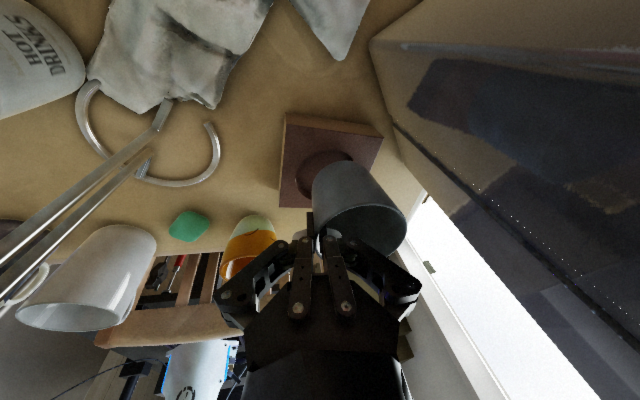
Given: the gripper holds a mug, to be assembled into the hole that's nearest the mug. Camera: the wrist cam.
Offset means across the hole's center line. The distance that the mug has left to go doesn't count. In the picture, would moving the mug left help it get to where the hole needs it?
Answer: Yes
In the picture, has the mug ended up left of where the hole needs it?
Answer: No
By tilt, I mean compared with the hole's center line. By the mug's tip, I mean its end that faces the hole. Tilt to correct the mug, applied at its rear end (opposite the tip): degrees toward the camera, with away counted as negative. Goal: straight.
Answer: -5°
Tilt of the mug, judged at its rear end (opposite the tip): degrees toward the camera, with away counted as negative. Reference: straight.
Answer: 5°
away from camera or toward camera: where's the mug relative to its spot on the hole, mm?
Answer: away from camera, 7.3 mm
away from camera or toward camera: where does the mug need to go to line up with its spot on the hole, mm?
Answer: toward camera, 7.3 mm
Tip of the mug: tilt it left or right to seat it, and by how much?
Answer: Left by 2°
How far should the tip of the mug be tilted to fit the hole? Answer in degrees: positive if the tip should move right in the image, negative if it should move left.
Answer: -2°
